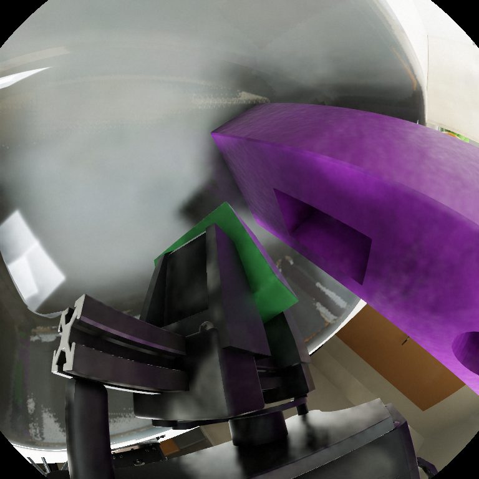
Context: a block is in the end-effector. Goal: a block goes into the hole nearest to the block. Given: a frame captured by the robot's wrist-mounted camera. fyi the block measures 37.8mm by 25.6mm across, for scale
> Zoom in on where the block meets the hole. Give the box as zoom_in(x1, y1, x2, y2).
zoom_in(160, 120, 420, 380)
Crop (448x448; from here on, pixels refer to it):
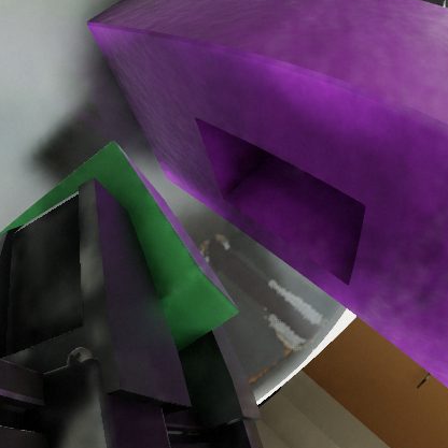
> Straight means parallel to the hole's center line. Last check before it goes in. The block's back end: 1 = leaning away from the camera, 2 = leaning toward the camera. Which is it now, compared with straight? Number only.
1
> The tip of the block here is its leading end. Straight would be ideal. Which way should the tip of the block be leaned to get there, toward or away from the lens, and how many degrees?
Away from the lens, 14°
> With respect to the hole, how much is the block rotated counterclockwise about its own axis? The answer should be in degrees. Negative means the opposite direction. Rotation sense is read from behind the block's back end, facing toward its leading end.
-2
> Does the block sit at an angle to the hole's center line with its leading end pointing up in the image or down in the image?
Down
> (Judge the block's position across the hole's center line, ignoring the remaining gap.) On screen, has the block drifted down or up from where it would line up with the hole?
Up
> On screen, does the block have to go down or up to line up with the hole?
Down
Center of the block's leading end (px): [176, 224]
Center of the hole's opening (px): [276, 201]
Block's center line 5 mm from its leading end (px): [157, 238]
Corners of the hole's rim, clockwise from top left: [194, 116], [365, 205], [348, 285], [223, 199]
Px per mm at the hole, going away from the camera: 2.0
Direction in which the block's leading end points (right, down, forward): [0.79, -0.60, -0.12]
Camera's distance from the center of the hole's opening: 8.1 cm
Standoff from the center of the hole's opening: 19.5 mm
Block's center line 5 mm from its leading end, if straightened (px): [159, 240]
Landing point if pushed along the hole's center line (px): [240, 165]
